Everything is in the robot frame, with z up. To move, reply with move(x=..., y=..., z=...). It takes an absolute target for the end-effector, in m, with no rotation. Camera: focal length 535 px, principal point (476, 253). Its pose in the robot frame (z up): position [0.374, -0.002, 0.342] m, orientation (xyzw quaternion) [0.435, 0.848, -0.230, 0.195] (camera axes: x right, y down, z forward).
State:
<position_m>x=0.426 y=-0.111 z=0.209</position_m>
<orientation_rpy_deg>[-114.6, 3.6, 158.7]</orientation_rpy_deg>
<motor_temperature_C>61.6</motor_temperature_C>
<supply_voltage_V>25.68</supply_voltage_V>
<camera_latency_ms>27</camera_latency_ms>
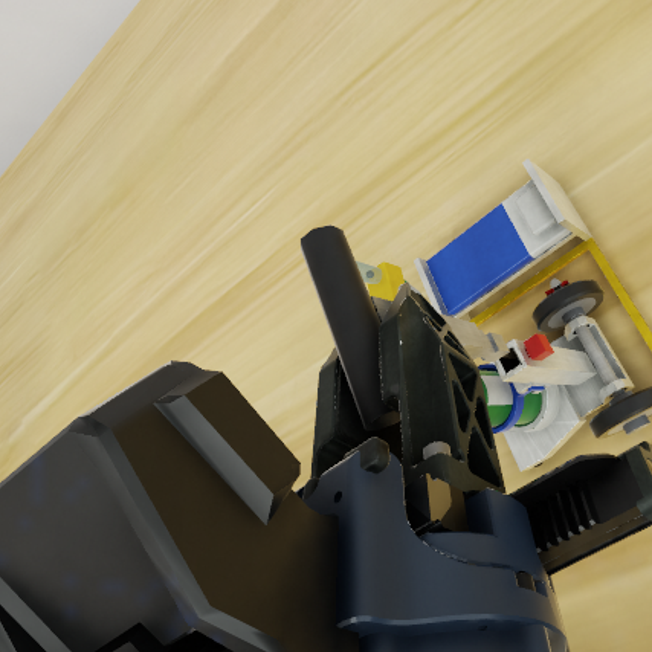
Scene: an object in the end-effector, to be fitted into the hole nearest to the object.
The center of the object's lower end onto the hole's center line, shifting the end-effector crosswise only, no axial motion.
move(x=0.433, y=-0.113, z=0.209)

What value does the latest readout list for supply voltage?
25.68 V

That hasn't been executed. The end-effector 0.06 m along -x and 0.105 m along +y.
move(x=0.366, y=-0.006, z=0.209)
